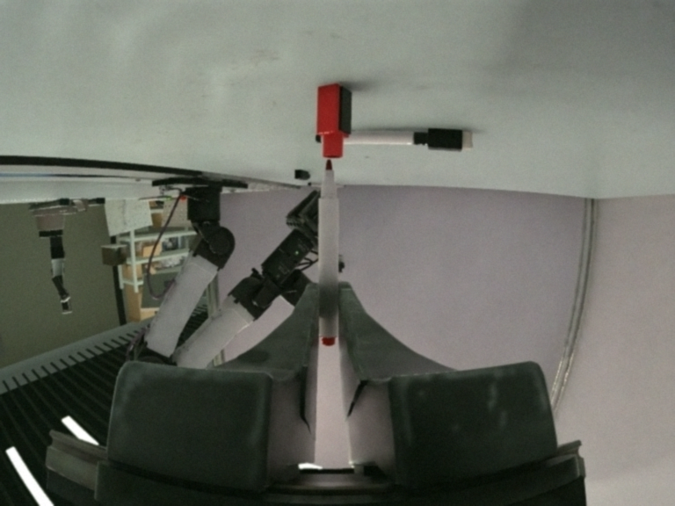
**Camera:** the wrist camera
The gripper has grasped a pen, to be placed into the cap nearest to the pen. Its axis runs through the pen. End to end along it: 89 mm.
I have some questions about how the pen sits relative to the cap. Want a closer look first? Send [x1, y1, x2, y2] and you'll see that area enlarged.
[280, 140, 380, 240]
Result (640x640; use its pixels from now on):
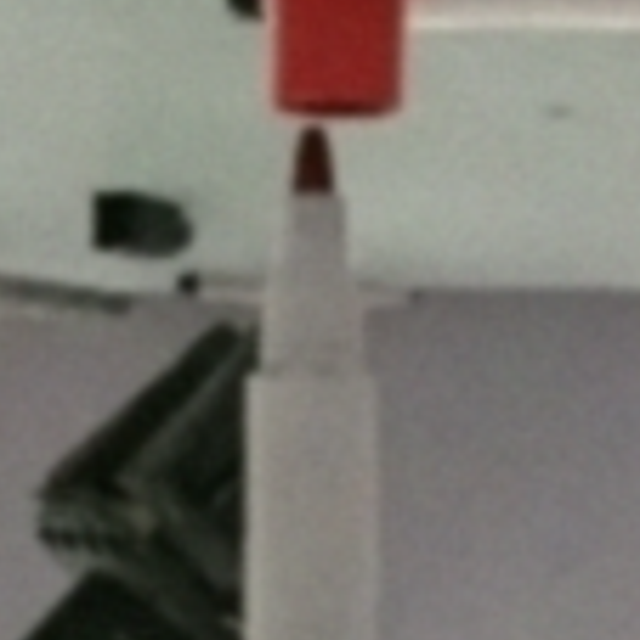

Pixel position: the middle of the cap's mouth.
(337, 109)

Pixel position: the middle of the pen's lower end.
(313, 126)

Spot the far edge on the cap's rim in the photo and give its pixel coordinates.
(336, 117)

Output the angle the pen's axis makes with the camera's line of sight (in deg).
81

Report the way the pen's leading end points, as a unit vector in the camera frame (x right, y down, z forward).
[0.00, -0.99, -0.13]

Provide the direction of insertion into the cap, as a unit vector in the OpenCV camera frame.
[0.02, -0.99, -0.14]

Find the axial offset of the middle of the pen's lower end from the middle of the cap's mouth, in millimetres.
0.8

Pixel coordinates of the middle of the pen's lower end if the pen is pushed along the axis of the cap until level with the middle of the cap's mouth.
(313, 114)
